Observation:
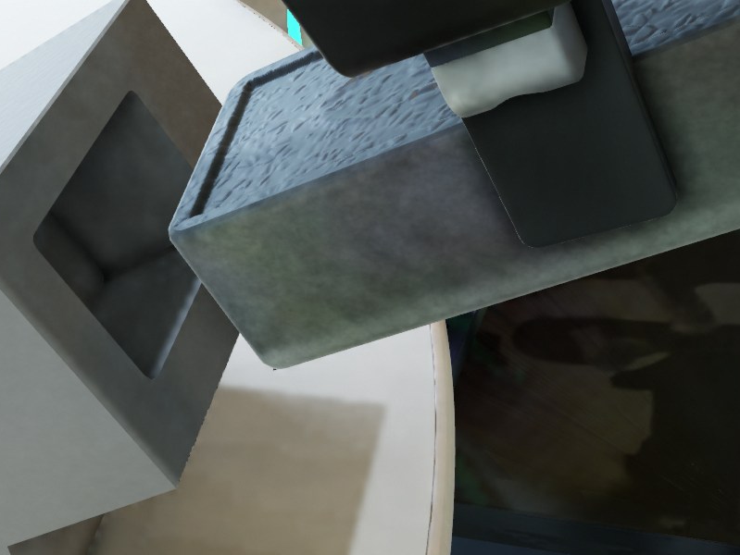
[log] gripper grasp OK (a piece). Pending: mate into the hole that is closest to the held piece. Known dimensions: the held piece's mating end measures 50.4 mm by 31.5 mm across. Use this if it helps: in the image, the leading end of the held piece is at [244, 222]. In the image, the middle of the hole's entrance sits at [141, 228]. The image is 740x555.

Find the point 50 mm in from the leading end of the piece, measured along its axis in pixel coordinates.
[505, 122]
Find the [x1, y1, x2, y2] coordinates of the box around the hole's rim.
[29, 86, 231, 386]
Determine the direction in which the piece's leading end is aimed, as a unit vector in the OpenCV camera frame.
[-0.83, 0.26, 0.49]
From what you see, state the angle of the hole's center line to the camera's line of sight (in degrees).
56°
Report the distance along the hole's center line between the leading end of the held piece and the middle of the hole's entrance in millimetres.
20.8 mm
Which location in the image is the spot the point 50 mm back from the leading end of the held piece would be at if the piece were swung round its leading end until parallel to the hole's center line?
[496, 105]
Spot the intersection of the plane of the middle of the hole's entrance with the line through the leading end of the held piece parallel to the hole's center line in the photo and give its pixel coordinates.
[155, 264]
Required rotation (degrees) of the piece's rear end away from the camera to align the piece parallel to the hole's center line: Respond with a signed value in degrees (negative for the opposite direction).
-1
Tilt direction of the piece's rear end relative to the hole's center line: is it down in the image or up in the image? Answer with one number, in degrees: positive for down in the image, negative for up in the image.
4
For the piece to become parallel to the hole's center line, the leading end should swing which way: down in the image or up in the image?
down
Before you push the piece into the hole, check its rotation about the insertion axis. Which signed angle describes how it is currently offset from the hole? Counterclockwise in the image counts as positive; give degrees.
+3°
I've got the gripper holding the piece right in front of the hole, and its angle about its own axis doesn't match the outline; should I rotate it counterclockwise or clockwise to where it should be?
Rotate it 3° clockwise.
